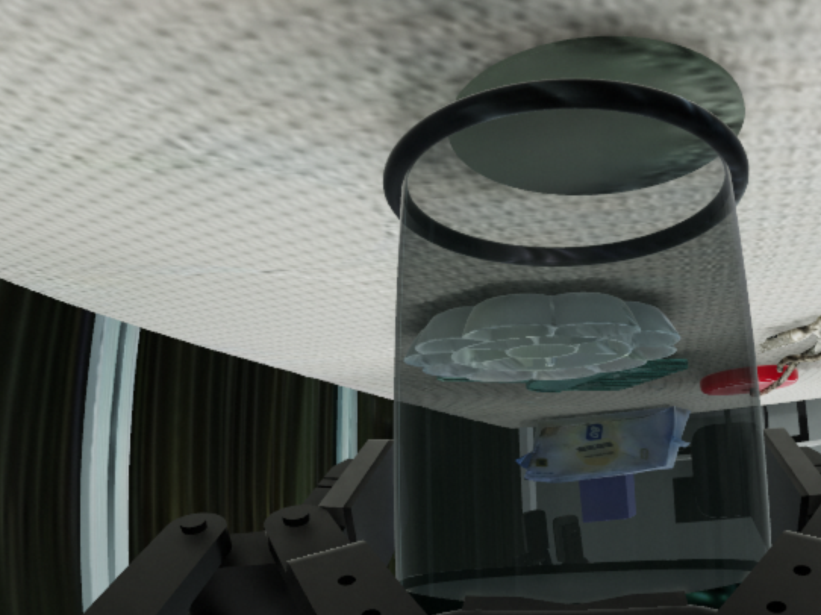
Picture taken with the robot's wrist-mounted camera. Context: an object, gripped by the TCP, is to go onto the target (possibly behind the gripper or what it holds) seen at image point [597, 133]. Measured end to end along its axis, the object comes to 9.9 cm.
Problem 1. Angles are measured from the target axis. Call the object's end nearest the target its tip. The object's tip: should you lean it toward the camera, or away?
toward
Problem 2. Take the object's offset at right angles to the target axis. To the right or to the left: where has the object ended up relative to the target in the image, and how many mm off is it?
To the left, 9.3 mm
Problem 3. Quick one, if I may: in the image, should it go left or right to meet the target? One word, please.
right
